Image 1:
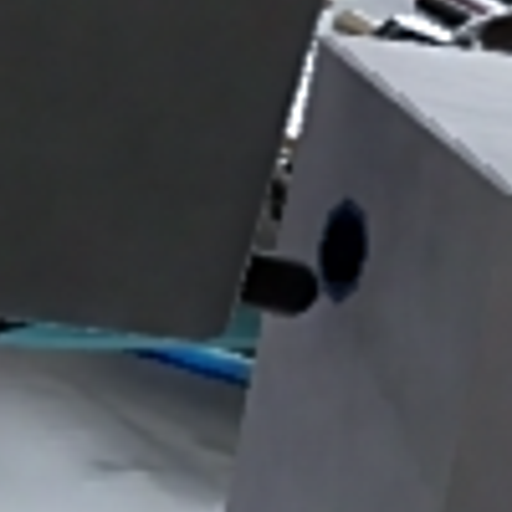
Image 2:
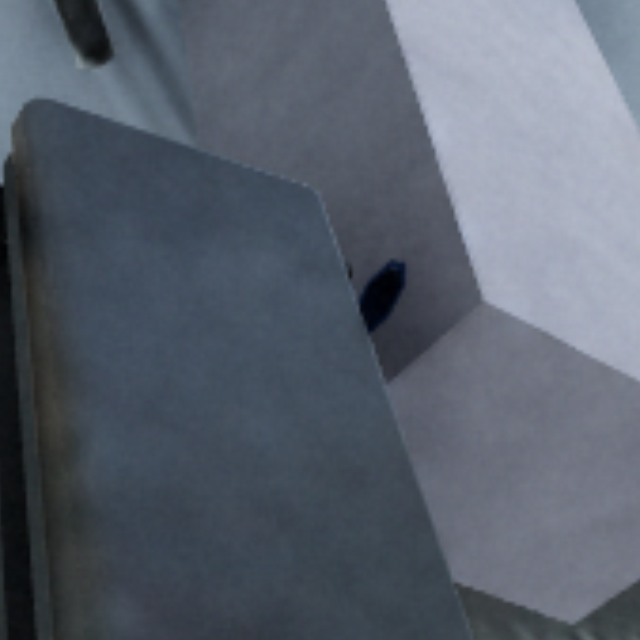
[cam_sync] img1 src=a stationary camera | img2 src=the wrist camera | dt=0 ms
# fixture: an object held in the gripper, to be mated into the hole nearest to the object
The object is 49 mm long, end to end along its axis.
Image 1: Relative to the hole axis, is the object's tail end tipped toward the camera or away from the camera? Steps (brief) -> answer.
If it were straight, the object would be seen about 71° from end-on
It's seen about 61° from end-on
Its tail end leans 71 - 61 = 10° toward the camera, so its leading end points away from the camera
So: toward

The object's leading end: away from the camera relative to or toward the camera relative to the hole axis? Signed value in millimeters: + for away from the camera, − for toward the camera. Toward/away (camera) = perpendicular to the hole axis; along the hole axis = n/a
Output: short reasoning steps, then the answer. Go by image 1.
Image 1: leading end at (320, 296), hole at (342, 250)
Image 2: leading end at (352, 286), hole at (379, 297)
Let g be the gap along the axis, d the offset away from image 1's camera, and s the offset downward in image 1
s ≈ 2.4 mm
In image 1 it looks 0.8 mm out along the axis: 0.94 g + 0.34 d = 0.8
In image 2 it looks 0.2 mm across the axis (down is positive): -0.95 d - 0.32 s = 0.2
Solving: g = 1.2 mm, d = -1.0 mm
So: -1.0

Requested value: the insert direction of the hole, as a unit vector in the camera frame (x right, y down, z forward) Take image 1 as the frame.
[0.96, 0.10, 0.27]

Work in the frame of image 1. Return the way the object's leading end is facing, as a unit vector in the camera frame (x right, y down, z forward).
[0.88, 0.23, 0.42]

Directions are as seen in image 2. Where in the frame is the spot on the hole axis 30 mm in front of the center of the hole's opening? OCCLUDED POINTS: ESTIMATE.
(86, 151)

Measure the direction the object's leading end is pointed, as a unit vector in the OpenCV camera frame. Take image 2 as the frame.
[0.80, 0.17, 0.58]

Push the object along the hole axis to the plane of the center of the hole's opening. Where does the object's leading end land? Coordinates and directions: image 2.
(363, 292)

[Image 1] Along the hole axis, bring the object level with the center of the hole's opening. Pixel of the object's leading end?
(344, 298)

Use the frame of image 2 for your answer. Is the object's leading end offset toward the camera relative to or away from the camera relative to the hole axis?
away

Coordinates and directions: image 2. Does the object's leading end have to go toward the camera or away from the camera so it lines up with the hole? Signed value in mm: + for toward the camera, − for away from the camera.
2.6
